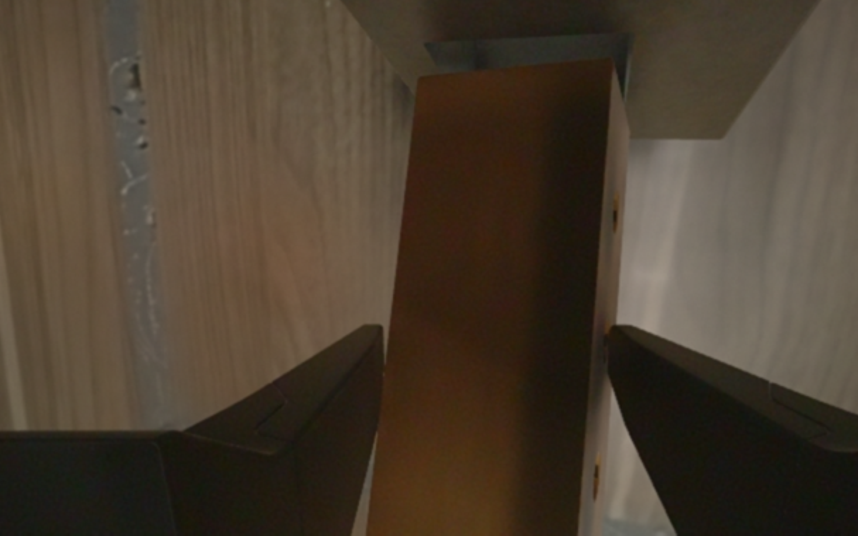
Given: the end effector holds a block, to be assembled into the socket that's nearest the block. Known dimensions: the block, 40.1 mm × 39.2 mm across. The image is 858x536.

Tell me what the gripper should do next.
Roll the block 7.9° clockwise, as seen from its rear end. Then guide it straight in.
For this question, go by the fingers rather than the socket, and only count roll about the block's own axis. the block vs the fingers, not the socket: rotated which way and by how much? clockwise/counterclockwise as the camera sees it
counterclockwise, 25.2°
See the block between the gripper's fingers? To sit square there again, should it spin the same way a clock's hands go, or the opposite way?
It should spin the same way as a clock's hands, by 25.2°.
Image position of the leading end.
(532, 104)
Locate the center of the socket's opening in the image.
(534, 84)
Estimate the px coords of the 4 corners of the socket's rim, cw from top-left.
(422, 42), (635, 31), (623, 117), (468, 118)
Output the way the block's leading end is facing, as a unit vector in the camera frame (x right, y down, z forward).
[0.10, -0.99, 0.10]
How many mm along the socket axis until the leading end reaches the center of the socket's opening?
4.8 mm
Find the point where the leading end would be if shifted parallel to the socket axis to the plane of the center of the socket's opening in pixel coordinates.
(533, 84)
